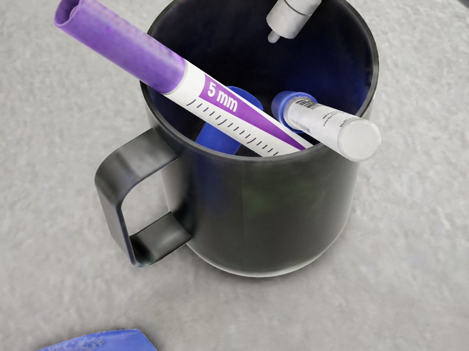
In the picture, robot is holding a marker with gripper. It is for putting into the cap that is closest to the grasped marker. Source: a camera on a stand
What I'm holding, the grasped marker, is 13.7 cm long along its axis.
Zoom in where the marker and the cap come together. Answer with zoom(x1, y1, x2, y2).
zoom(160, 0, 330, 170)
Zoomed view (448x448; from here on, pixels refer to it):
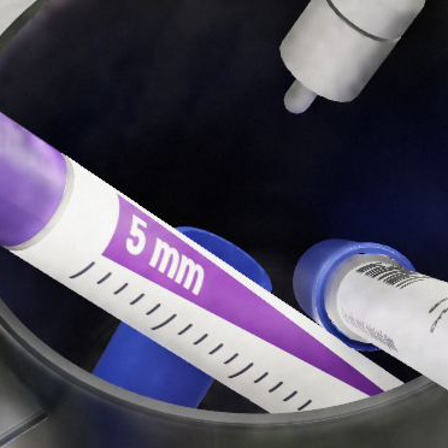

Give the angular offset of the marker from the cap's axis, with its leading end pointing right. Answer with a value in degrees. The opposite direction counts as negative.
-5

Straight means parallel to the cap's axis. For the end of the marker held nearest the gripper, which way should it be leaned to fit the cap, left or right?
left

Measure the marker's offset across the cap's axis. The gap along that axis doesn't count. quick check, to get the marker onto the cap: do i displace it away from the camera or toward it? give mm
toward the camera, 3.8 mm

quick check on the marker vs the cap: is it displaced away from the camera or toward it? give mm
away from the camera, 3.8 mm

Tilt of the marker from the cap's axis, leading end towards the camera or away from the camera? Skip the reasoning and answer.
away

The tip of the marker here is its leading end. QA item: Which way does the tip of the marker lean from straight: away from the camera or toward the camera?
The tip leans 12° away from the camera.
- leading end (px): (290, 109)
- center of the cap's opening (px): (221, 260)
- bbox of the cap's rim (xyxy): [177, 230, 264, 290]
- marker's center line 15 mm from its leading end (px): (346, 31)
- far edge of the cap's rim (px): (230, 244)
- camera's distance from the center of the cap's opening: 35.0 cm
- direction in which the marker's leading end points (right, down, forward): [-0.50, 0.63, 0.60]
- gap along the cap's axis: 23.4 mm
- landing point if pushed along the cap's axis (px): (211, 243)
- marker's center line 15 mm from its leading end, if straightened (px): (343, 19)
